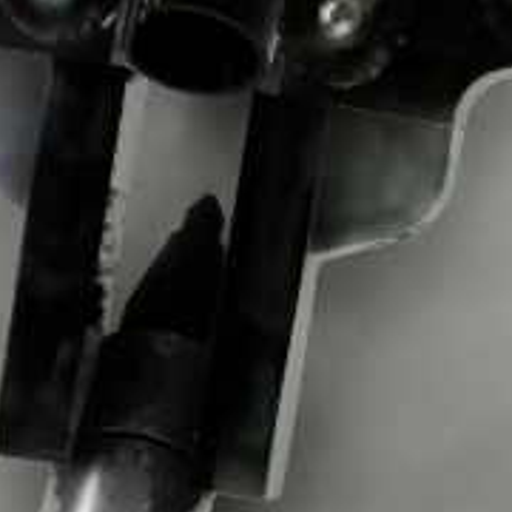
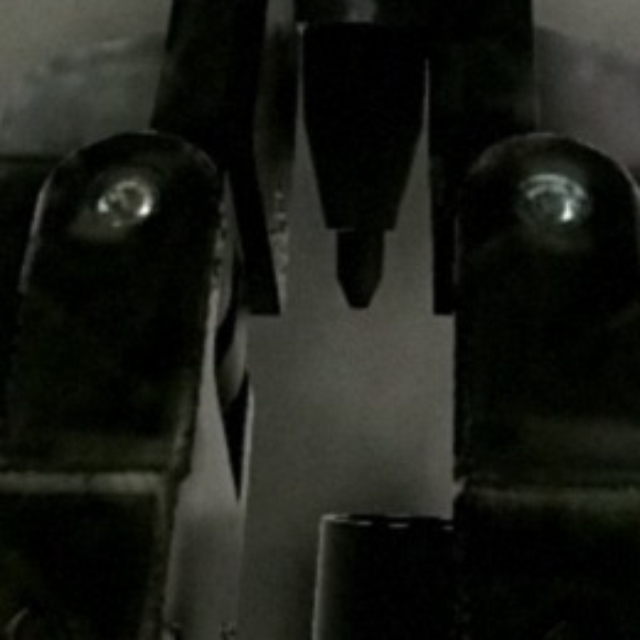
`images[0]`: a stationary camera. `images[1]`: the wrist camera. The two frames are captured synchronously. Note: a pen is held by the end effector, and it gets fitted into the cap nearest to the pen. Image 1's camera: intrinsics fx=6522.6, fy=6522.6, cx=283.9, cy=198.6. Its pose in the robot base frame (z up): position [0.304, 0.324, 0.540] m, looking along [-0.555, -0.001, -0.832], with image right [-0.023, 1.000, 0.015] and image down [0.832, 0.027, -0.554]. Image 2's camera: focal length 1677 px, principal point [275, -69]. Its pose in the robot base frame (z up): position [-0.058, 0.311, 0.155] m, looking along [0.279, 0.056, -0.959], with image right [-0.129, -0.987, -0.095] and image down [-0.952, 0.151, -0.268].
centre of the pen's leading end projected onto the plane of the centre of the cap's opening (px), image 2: [353, 518]
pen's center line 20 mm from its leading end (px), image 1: [168, 351]
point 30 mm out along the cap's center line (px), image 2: [423, 155]
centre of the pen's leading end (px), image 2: [358, 310]
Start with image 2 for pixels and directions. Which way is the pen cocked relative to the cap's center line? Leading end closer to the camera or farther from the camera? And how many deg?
8° farther
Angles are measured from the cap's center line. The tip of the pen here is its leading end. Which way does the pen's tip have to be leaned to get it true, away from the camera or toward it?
Toward
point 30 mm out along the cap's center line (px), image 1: [130, 301]
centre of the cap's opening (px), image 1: [192, 49]
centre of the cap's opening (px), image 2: [417, 521]
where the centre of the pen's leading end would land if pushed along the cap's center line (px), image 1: [244, 58]
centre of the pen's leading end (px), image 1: [210, 197]
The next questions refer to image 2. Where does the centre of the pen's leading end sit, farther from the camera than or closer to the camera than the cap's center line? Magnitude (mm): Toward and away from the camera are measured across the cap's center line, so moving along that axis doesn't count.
0 mm
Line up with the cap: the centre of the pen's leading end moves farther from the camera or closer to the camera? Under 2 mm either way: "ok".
ok
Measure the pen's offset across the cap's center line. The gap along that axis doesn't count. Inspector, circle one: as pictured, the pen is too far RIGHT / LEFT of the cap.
Left
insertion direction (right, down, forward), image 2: [-0.04, 0.96, -0.28]
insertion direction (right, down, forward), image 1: [0.19, -0.82, 0.53]
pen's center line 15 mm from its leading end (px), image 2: [363, 132]
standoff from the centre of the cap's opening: 17 mm
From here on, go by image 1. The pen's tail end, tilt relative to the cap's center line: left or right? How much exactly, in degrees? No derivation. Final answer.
1° left
